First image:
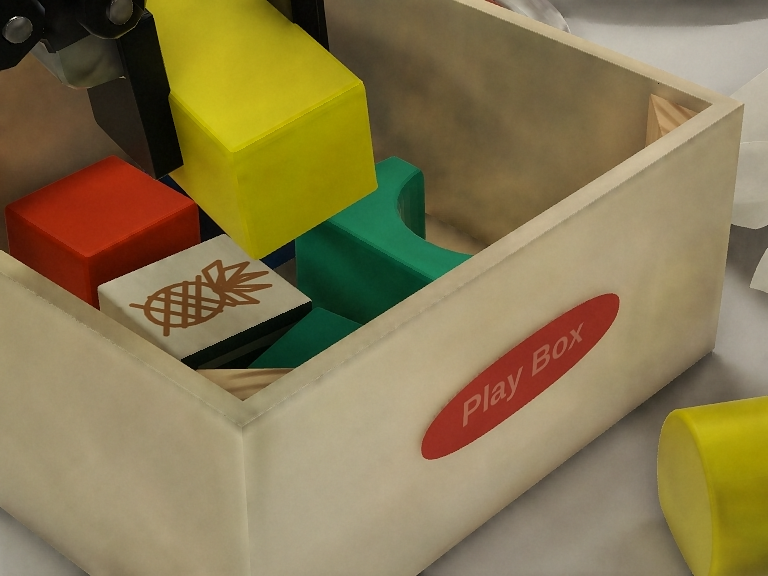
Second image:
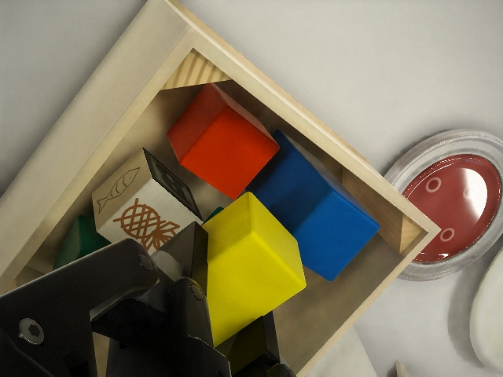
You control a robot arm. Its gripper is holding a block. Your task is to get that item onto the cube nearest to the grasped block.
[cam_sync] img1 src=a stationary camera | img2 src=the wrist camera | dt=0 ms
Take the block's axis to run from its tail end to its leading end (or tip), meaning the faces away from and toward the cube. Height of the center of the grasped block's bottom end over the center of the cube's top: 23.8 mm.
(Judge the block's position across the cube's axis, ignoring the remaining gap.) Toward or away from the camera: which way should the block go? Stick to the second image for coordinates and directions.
Toward the camera
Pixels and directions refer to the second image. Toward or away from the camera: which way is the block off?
Away from the camera
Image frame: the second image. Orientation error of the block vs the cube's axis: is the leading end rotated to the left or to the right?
Right
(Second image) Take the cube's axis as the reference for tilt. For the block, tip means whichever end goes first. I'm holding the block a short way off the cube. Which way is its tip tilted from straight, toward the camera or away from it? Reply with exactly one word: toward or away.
away
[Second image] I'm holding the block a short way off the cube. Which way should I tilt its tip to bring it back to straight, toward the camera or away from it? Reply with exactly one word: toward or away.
toward
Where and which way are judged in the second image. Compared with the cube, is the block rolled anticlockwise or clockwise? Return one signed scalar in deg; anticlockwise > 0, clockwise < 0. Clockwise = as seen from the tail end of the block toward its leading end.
-0.3
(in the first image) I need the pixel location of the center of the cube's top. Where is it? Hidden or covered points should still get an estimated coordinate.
(203, 291)
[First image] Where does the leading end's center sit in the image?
(227, 138)
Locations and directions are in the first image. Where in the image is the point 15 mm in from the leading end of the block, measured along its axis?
(218, 81)
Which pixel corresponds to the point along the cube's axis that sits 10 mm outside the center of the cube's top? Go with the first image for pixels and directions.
(200, 249)
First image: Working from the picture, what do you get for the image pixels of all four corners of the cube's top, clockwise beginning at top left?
(93, 284), (226, 229), (315, 299), (178, 360)
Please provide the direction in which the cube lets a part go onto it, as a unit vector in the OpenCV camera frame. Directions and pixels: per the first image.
[0.01, 0.81, 0.58]
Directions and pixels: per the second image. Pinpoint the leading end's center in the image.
(210, 262)
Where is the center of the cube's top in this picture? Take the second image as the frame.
(151, 227)
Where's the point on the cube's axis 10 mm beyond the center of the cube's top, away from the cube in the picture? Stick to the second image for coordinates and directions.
(155, 240)
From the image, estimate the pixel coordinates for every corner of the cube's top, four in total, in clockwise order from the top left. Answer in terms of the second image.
(93, 231), (152, 177), (206, 223), (150, 273)
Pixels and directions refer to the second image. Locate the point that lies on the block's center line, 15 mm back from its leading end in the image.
(210, 287)
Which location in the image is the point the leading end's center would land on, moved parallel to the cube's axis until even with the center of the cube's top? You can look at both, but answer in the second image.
(196, 229)
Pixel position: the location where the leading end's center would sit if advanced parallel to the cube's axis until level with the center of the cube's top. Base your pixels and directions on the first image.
(235, 241)
